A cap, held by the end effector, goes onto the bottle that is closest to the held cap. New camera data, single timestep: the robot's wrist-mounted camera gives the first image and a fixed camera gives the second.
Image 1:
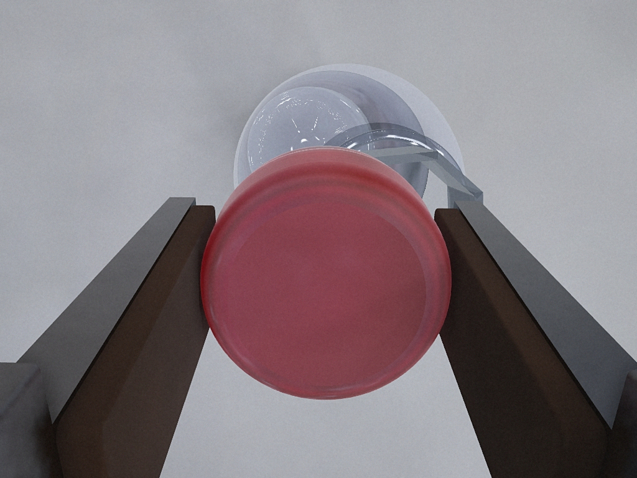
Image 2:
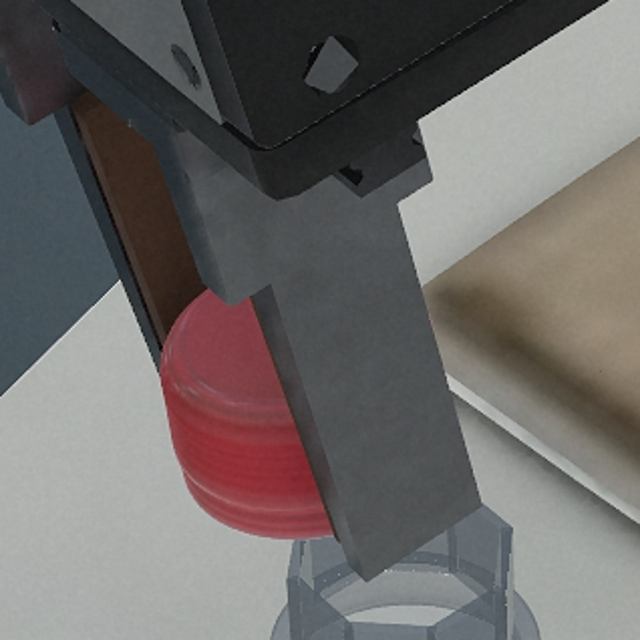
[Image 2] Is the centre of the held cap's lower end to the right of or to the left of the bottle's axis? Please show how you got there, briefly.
Leading end at (317, 448), bottle at (399, 553)
Gap along the axis ≈ 6.1 mm
Pushed straight on, it lands at (319, 486)
Its miss has a component of 76.4 px to the left
Scale that way ≈ 8.61 px/mm
Offset = 76.4 / 8.61 = 8.9 mm
Final answer: Left

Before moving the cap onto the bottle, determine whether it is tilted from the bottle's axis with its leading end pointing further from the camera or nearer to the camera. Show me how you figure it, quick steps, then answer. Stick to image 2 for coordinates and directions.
If it were straight, the cap would be seen about 47° from end-on
It's seen about 49° from end-on
Its back end leans 49 - 47 = 2° further from the camera, so its leading end points nearer to the camera
Final answer: Nearer

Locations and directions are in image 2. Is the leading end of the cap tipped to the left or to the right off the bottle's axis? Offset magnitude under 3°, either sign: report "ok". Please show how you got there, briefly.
Leading end at (317, 448)
10 mm back along its center line: (302, 383)
If it were straight, that would be at (312, 384)
The difference has a component of 10.5 px to the left
At about 8.71 px/mm, that's 10.5 / 8.71 = 1.2 mm
Its back end leans asin(1.2 / 10) = 7° that way, so its leading end points to the right
Final answer: Right

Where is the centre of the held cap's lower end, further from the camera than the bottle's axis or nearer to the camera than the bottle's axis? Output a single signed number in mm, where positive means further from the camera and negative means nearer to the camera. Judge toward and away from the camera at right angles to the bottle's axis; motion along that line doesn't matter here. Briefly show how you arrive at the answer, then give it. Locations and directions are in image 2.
Image 2: leading end at (317, 448), bottle at (399, 553)
Image 1: leading end at (323, 250), bottle at (409, 231)
Let g be the gap along the axis, d the offset away from image 2's camera, and s the offset to the right in image 2
s ≈ -8.9 mm
In image 2 it looks 12.7 mm out along the axis: 0.71 g + 0.7 d + 0.01 s = 12.7
In image 1 it looks -8.1 mm out along the axis: 0.33 g - 0.94 d - 0.12 s = -8.1
Solving: g = 6.2 mm, d = 11.9 mm
Final answer: 11.9
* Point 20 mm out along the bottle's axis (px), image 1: (449, 263)
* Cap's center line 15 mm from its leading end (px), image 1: (325, 288)
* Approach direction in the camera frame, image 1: [-0.10, -0.22, 0.97]
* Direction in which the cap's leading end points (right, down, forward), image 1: [0.00, -0.30, 0.95]
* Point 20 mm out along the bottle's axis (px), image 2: (393, 425)
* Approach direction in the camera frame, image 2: [0.06, 0.78, 0.62]
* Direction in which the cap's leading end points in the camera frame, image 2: [0.18, 0.79, 0.58]
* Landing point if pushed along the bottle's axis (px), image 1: (319, 241)

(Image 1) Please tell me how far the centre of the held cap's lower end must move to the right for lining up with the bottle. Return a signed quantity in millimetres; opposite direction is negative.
14.8
